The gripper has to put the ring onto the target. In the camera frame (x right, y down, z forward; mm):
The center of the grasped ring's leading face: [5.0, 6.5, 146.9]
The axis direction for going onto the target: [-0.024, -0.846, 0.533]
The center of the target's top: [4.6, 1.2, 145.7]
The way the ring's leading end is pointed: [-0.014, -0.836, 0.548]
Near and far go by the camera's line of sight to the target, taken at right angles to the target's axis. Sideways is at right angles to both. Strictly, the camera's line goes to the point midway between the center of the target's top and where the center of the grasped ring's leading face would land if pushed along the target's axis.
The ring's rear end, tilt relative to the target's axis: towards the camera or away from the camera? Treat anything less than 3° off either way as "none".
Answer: none
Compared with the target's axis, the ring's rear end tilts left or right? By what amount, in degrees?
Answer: Left, 0.5°
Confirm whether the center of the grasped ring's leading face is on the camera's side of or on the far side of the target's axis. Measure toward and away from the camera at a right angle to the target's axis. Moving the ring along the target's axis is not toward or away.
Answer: Far side
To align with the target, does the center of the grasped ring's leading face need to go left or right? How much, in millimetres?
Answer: Left, 0.1 mm
